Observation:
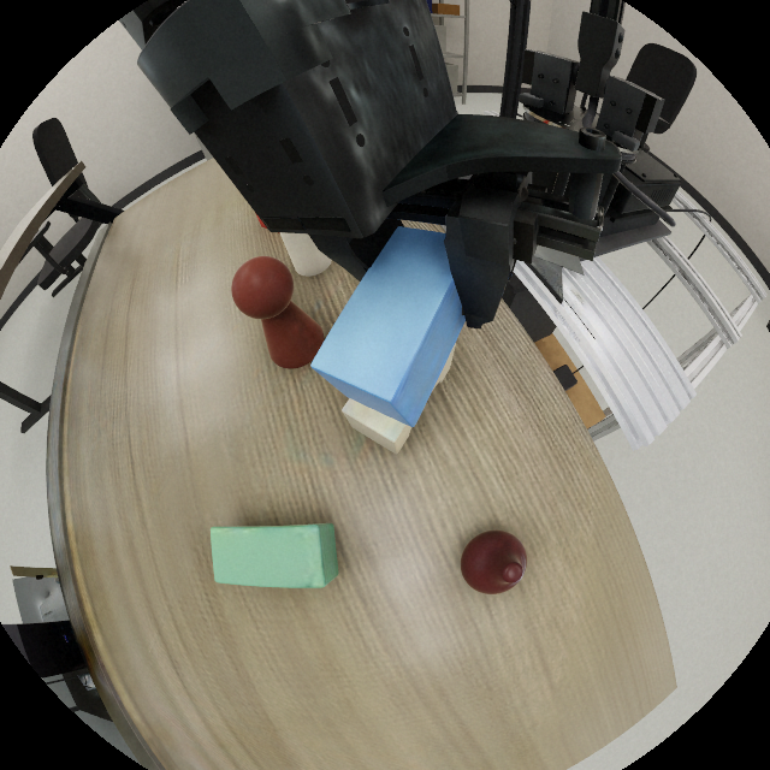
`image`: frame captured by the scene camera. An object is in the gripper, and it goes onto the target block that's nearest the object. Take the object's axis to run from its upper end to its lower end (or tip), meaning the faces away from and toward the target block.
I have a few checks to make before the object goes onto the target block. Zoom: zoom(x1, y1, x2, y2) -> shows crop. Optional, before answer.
zoom(230, 220, 550, 540)
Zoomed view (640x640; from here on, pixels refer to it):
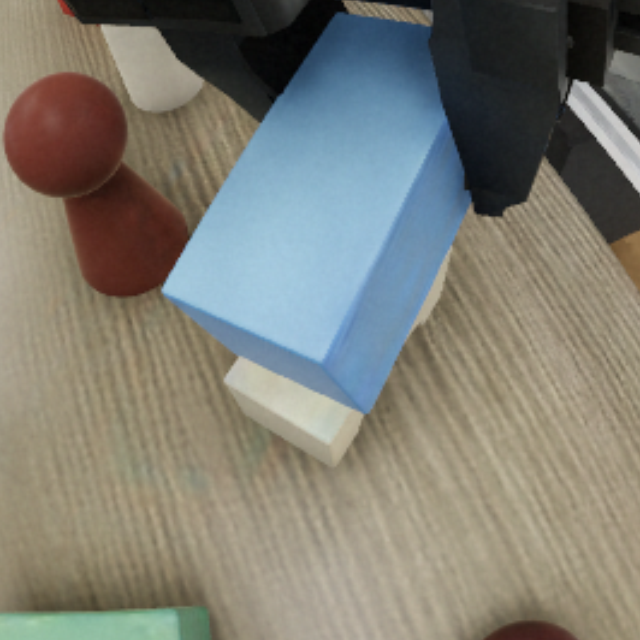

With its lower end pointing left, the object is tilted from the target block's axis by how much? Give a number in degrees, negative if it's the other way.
-14

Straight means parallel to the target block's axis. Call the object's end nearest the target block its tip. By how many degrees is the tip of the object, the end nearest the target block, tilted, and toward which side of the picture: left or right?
14° to the right

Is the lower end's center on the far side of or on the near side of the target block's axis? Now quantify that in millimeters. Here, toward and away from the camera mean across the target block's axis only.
Near side, 3.5 mm

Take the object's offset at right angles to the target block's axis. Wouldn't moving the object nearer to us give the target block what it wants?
No

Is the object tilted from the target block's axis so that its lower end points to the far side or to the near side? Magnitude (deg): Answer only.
Far side, 1 degree

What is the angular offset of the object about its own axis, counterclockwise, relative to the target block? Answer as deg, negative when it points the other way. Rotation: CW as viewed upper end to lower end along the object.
3

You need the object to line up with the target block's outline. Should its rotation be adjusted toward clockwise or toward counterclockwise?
It should be adjusted toward clockwise.

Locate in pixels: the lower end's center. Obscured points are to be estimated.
[371, 242]

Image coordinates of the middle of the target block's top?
[343, 308]

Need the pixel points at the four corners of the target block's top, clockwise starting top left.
[353, 192], [455, 242], [329, 447], [220, 380]

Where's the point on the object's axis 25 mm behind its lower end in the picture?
[333, 164]

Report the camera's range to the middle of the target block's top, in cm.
14.9 cm

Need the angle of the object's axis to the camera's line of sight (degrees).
32 degrees

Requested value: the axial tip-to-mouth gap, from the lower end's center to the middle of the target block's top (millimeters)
35.9 mm

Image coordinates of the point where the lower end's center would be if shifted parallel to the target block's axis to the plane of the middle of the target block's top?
[369, 321]

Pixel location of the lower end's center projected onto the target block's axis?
[337, 227]

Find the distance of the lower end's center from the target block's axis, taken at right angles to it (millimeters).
7.0 mm

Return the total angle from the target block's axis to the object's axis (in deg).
14 degrees
